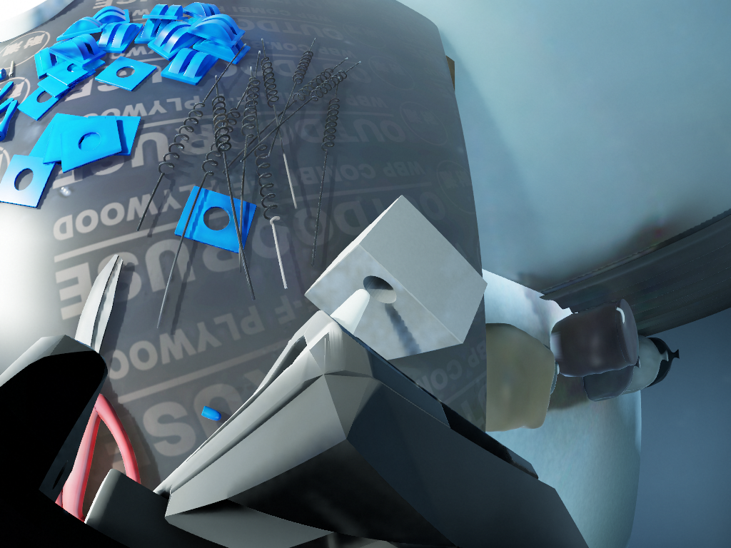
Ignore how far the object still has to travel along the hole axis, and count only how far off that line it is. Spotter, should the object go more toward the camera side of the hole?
No

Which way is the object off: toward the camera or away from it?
Toward the camera, 4 mm.

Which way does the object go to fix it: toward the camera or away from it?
Away from the camera, 4 mm.

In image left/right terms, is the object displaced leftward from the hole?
Yes
